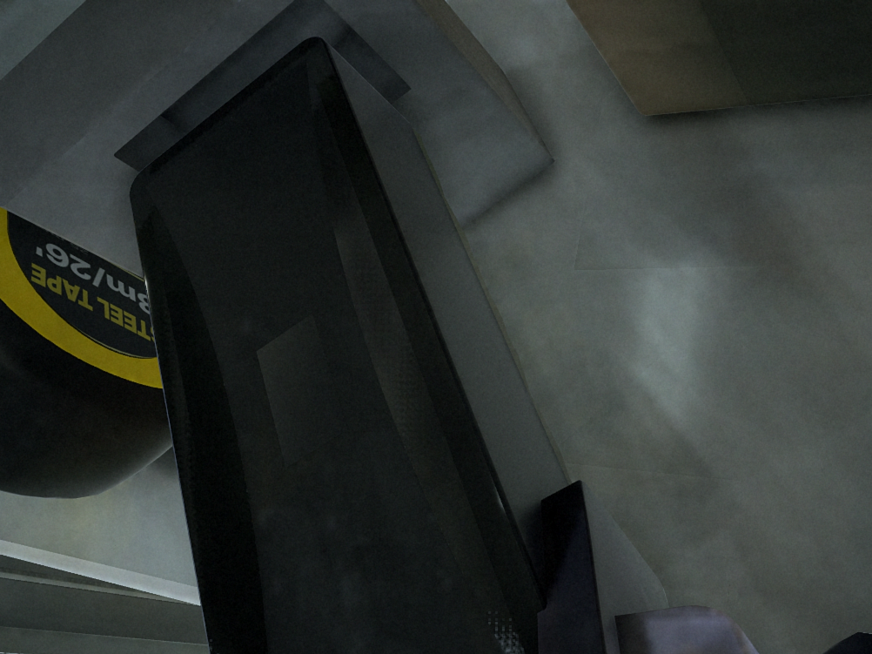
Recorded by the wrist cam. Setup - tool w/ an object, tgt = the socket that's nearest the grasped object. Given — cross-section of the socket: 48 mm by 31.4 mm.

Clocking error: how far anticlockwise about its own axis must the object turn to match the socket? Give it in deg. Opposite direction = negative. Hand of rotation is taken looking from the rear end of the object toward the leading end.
1

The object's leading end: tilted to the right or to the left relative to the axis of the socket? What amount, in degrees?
1 degree right

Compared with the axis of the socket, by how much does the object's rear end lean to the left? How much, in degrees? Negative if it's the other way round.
1

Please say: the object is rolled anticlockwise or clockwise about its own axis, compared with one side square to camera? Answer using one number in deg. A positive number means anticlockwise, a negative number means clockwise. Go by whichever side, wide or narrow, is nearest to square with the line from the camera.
28

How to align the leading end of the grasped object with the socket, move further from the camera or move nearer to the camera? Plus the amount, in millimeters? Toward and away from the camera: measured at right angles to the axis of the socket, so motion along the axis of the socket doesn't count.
5.3 mm nearer

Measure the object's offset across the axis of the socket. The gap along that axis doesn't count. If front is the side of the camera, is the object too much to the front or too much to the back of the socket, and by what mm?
Too much to the back, 5.3 mm.

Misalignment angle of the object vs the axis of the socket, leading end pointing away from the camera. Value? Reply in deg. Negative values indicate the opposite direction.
1

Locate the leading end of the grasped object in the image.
x=273, y=149

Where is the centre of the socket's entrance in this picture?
x=266, y=121

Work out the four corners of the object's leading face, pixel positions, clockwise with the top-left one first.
x=128, y=177, x=313, y=29, x=408, y=123, x=240, y=247

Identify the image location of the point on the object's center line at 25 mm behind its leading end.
x=302, y=245

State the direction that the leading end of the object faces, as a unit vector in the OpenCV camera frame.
[-0.30, -0.78, 0.55]

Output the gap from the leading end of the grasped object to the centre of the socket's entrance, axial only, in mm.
2.2

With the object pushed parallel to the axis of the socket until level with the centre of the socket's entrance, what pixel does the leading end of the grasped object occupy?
x=270, y=141
